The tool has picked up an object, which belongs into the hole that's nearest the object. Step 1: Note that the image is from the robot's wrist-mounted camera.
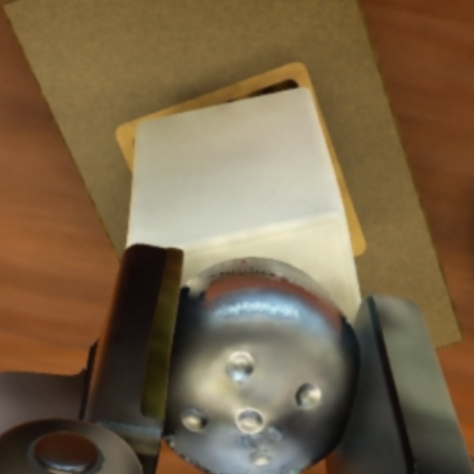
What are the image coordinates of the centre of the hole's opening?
(244, 192)

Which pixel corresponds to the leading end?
(242, 193)

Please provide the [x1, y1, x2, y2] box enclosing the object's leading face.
[133, 83, 343, 294]

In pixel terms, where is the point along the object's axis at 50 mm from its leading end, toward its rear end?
(249, 306)

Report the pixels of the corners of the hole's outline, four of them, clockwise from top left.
(129, 136), (295, 76), (353, 244), (198, 297)

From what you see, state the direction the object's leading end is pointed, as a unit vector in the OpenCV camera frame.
[-0.06, -0.37, 0.93]

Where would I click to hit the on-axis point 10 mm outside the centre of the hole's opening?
(245, 210)

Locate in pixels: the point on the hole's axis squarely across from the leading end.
(245, 210)

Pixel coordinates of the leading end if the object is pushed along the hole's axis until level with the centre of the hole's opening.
(241, 176)

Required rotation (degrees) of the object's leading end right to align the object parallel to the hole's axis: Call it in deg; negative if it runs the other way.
1

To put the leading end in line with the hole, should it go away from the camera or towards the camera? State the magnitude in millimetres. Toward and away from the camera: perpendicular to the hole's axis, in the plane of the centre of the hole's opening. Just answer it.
away, 3.3 mm

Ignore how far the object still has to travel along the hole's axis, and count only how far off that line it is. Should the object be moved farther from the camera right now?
Yes

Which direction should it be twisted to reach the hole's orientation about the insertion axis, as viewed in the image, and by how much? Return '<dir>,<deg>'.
counterclockwise,8

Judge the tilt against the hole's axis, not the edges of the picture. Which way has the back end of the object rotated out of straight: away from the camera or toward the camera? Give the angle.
Toward the camera, 2°

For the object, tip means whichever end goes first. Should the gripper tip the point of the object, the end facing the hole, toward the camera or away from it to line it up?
Toward the camera

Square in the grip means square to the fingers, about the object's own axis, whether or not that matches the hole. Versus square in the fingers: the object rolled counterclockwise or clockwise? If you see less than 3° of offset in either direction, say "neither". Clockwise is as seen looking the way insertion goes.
counterclockwise
